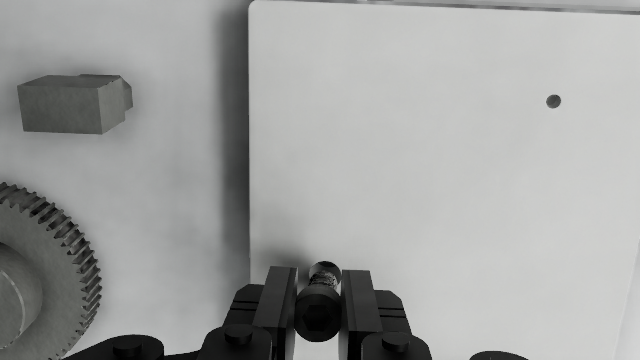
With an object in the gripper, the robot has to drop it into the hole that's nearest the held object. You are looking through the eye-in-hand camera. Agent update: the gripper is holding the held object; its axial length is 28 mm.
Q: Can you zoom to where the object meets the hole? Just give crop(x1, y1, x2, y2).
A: crop(270, 210, 420, 360)
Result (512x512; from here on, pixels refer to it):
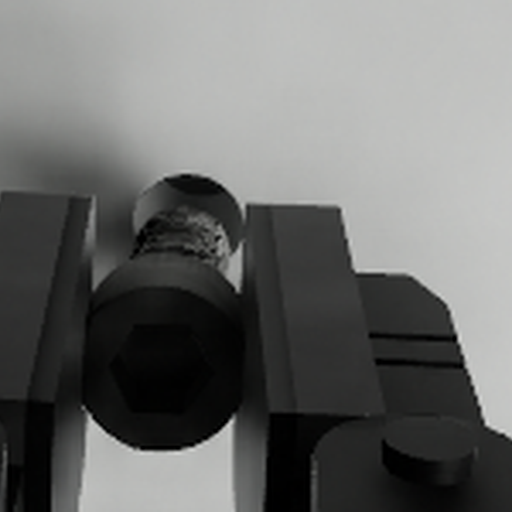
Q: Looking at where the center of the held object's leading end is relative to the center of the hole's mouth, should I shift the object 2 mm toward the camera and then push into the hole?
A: Not yet. Tilt the object's back end 12° away from the camera, pivoting on its leading end. Then make that move, and push it straight in.
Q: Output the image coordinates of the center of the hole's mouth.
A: (188,224)
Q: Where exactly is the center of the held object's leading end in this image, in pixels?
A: (181,251)
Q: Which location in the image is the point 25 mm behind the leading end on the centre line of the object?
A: (162,356)
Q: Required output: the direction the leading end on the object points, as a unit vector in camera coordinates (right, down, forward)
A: [0.06, -0.13, 0.99]
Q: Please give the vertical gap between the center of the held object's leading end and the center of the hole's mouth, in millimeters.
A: 1 mm
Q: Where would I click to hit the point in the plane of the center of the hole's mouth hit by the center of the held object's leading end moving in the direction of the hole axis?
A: (183,245)
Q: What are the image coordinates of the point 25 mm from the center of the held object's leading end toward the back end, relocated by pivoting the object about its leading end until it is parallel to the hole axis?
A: (152,422)
